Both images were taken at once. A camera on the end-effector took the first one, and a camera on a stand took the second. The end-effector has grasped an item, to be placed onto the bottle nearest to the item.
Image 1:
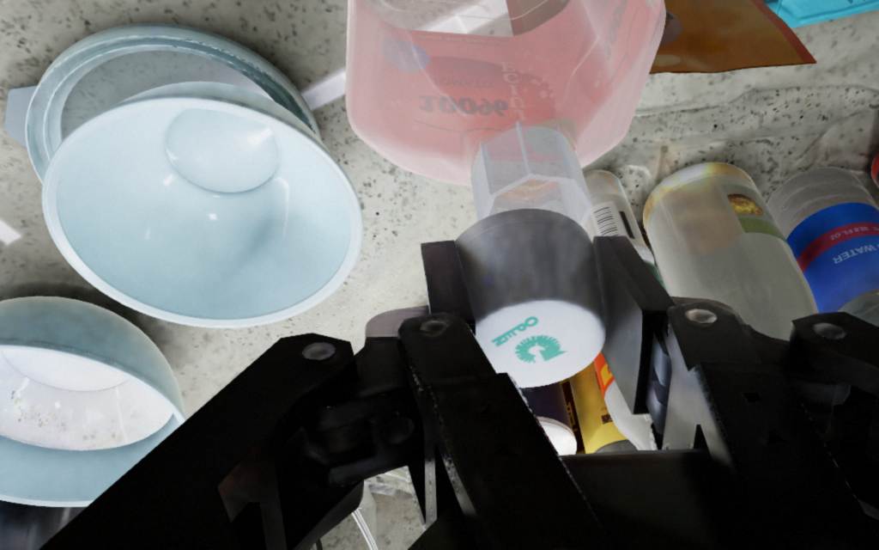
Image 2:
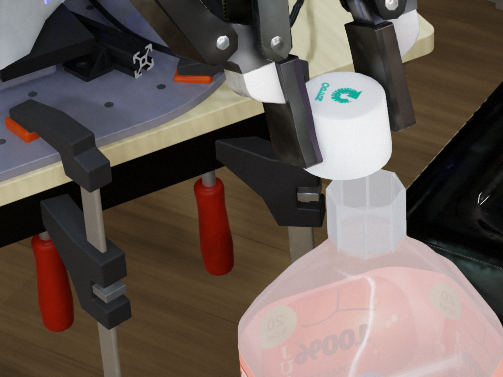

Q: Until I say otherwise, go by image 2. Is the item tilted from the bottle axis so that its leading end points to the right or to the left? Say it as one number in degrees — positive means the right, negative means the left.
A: 0

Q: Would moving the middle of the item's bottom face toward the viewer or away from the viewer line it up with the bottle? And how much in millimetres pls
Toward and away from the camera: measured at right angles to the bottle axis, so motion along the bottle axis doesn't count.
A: Away, 1.2 mm

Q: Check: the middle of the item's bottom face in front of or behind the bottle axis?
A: In front

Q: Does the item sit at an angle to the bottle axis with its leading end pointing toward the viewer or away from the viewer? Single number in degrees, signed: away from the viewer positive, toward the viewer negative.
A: 1
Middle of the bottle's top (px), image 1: (535, 217)
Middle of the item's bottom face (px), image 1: (518, 262)
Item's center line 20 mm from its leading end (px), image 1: (531, 333)
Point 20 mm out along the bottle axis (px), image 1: (549, 278)
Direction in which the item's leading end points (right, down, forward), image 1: [-0.06, -0.73, 0.68]
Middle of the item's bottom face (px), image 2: (343, 151)
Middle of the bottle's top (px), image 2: (365, 189)
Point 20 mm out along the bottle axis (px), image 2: (364, 142)
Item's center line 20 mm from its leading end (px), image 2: (341, 103)
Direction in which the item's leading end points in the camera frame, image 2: [0.06, 0.79, 0.61]
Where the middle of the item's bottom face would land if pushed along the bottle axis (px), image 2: (344, 192)
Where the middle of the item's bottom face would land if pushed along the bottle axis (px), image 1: (508, 210)
